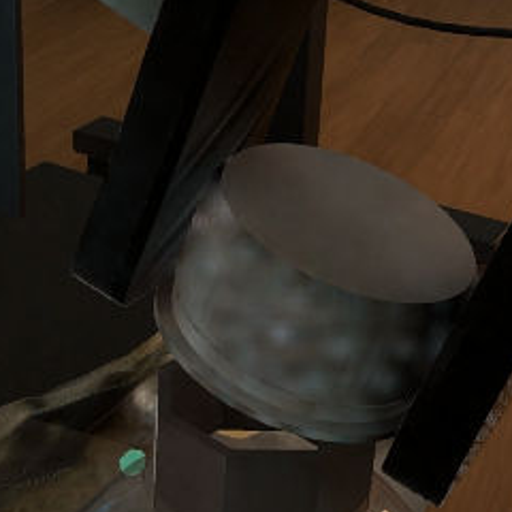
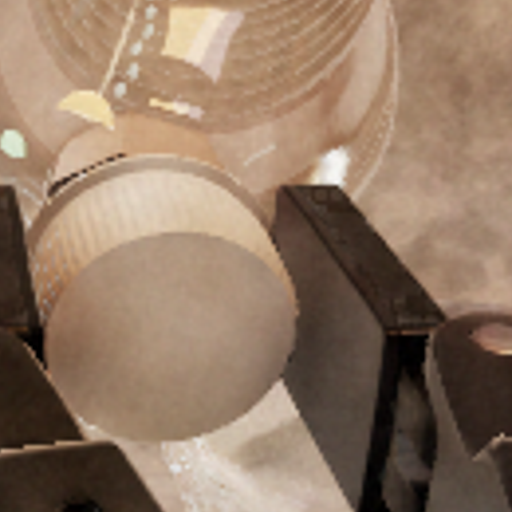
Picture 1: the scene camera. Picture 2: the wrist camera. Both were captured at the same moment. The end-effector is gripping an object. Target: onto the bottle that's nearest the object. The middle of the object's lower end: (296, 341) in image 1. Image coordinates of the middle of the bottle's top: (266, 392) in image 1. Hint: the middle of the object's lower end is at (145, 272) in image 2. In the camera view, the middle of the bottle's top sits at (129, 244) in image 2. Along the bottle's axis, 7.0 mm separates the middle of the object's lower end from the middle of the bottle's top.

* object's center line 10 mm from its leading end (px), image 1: (330, 263)
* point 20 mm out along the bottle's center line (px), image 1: (281, 222)
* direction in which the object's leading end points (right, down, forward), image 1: [-0.36, 0.82, 0.44]
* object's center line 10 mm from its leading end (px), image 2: (159, 315)
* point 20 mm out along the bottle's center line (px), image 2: (107, 333)
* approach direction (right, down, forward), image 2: [0.27, -0.51, 0.82]
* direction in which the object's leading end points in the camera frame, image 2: [0.00, -0.48, 0.88]
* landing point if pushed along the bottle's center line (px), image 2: (151, 243)
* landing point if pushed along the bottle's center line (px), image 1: (290, 398)

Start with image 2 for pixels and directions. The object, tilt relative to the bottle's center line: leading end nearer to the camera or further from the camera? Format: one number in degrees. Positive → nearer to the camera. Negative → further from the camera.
-5

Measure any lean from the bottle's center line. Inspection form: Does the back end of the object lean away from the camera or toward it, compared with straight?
The back end leans 5° toward the camera.

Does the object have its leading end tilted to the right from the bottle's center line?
no

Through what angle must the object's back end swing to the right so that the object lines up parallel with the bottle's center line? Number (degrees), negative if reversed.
-15

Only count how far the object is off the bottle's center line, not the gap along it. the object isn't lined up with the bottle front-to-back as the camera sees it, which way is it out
forward, toward the camera

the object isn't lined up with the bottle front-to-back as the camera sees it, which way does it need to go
back, away from the camera
